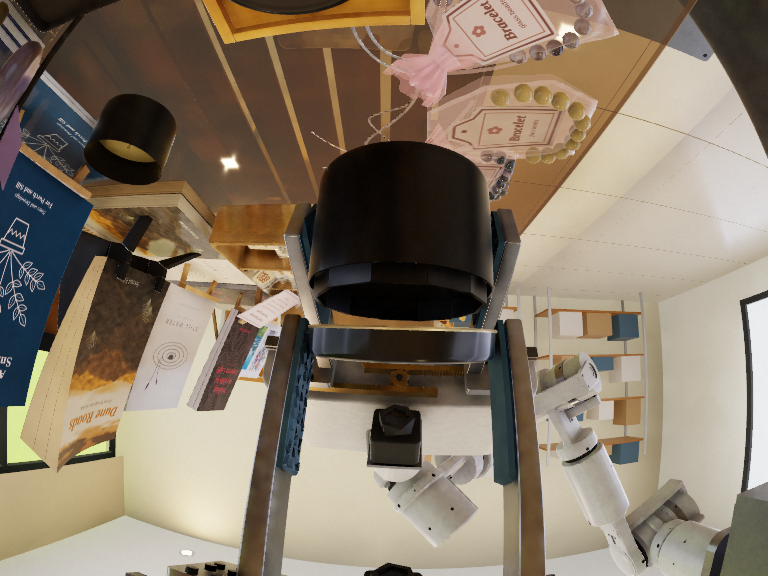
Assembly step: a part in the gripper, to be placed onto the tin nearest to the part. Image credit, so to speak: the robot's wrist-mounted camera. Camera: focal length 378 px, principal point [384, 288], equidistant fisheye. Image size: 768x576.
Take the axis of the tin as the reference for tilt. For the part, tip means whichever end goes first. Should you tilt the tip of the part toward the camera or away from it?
away

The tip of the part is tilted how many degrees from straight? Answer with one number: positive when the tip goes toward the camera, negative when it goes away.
+8°

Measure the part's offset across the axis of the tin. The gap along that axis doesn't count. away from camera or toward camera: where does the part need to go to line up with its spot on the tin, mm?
toward camera, 7 mm

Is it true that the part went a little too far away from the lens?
Yes

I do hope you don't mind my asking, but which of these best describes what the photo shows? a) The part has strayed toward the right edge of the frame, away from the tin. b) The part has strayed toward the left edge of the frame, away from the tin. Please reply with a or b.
a

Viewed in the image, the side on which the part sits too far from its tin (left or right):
Right

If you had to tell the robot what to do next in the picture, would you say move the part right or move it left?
I'd say move it left.
